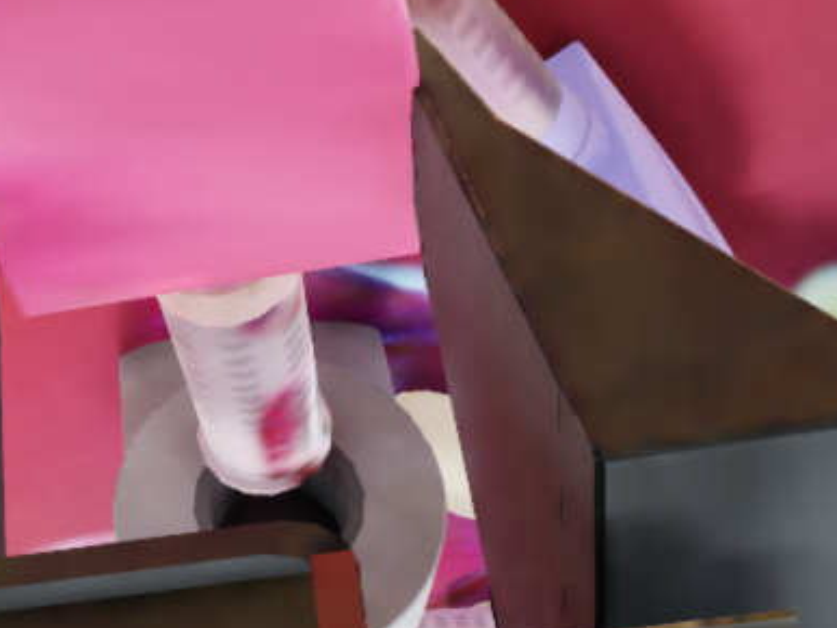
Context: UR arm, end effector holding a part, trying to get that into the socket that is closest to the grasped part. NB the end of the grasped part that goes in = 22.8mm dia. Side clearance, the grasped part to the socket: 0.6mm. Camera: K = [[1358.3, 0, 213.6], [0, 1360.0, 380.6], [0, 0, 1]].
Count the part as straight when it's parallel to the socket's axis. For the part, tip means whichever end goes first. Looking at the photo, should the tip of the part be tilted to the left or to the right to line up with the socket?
To the left.
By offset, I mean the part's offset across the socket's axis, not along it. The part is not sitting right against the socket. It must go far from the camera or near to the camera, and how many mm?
Near to the camera, by 12 mm.
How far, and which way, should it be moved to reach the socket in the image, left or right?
2 mm right
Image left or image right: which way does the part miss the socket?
Image left
